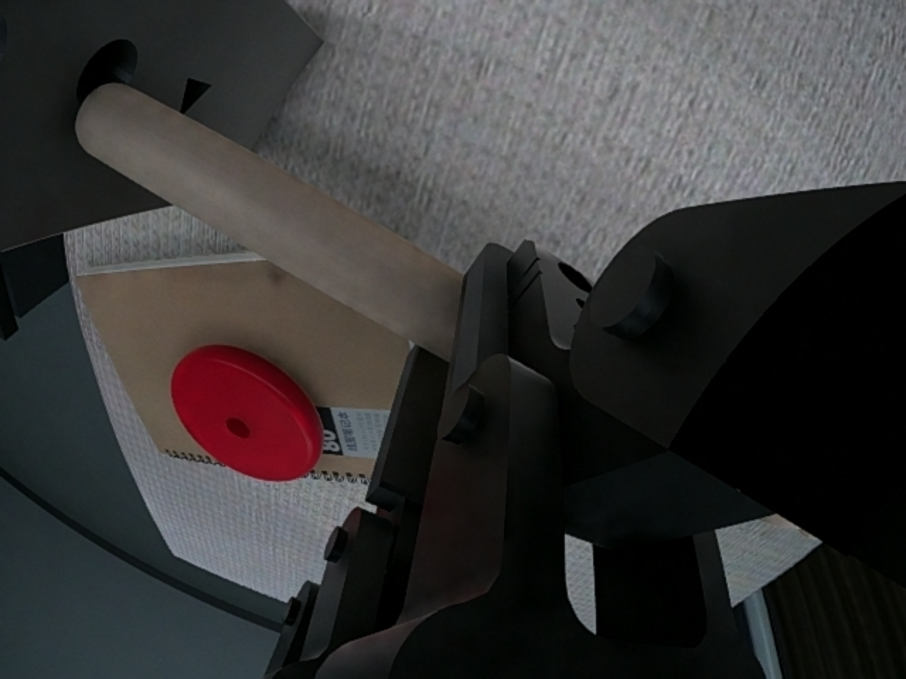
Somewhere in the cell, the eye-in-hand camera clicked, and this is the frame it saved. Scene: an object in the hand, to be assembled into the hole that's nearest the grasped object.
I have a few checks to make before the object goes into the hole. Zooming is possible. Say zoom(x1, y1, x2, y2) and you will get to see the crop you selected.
zoom(0, 30, 300, 330)
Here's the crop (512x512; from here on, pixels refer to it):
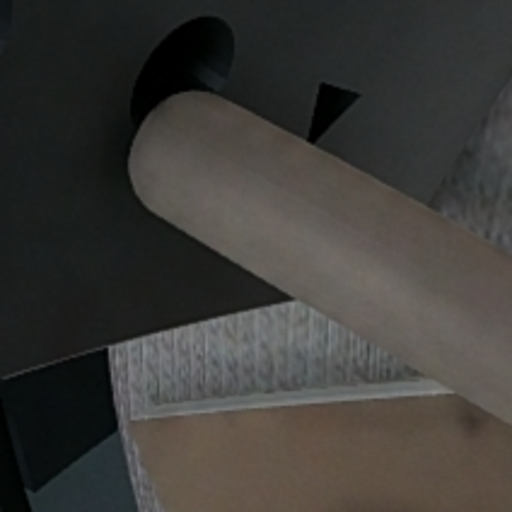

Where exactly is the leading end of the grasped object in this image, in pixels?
(160, 139)

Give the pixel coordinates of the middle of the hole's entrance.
(183, 79)

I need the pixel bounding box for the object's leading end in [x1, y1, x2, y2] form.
[121, 89, 197, 188]

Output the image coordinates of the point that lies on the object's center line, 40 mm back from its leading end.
(415, 274)

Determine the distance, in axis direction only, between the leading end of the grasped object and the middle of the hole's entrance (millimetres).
1.6 mm

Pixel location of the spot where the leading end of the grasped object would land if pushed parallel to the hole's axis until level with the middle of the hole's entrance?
(152, 134)

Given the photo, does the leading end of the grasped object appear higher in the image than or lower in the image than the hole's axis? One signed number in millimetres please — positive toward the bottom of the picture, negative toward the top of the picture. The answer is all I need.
7.2

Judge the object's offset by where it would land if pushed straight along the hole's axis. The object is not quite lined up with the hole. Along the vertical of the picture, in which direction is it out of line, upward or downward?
Downward

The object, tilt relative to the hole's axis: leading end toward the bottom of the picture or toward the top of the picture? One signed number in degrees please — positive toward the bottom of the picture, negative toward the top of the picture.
6

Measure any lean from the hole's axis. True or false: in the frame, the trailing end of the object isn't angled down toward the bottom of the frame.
True

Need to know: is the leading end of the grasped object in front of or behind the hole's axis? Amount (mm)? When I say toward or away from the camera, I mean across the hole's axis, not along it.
behind, 1.2 mm

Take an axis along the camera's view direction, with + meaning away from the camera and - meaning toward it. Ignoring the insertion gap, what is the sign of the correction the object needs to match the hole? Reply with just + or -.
-
